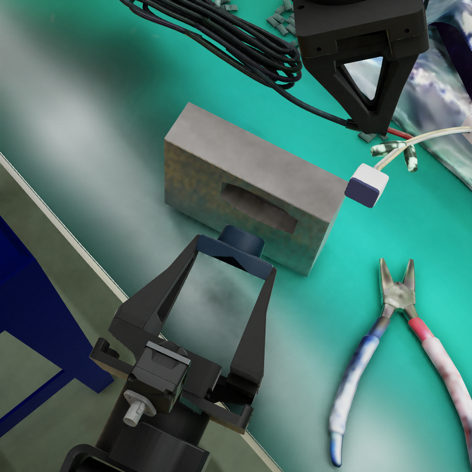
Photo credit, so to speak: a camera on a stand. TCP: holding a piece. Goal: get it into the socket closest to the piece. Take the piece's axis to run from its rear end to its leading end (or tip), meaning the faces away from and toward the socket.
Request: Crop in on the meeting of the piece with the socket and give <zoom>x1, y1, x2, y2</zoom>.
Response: <zoom>190, 160, 330, 300</zoom>
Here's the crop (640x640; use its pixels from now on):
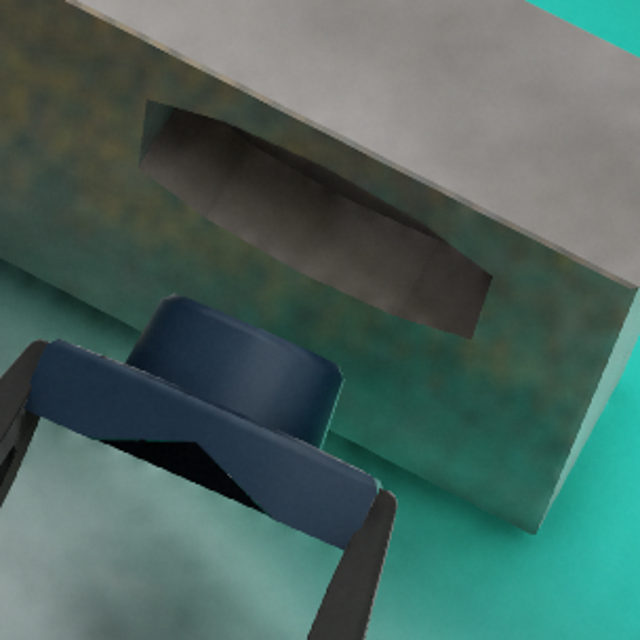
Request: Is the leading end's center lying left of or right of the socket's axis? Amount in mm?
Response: Right, 1.3 mm
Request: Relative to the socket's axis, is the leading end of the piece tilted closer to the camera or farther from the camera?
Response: Closer
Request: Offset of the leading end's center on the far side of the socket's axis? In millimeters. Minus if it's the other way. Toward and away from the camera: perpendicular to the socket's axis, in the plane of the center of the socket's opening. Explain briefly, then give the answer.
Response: Leading end at (257, 330), socket at (311, 220)
Gap along the axis ≈ 17.9 mm
Pushed straight in, it lands at (315, 230)
Its miss has a component of 6.4 px farther from the camera
Scale that way ≈ 2.94 px/mm
Offset = 6.4 / 2.94 = 2.2 mm
=> 2.2
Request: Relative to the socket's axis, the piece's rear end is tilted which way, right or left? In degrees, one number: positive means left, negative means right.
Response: -7
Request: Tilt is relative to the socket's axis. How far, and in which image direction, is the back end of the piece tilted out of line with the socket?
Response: 7° to the right
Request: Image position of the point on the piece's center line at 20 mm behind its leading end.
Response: (200, 459)
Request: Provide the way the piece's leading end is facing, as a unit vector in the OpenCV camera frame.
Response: [0.40, -0.91, 0.02]
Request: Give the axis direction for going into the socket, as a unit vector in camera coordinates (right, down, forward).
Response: [0.47, -0.79, 0.38]
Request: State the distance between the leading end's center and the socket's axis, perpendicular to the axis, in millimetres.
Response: 2.5 mm
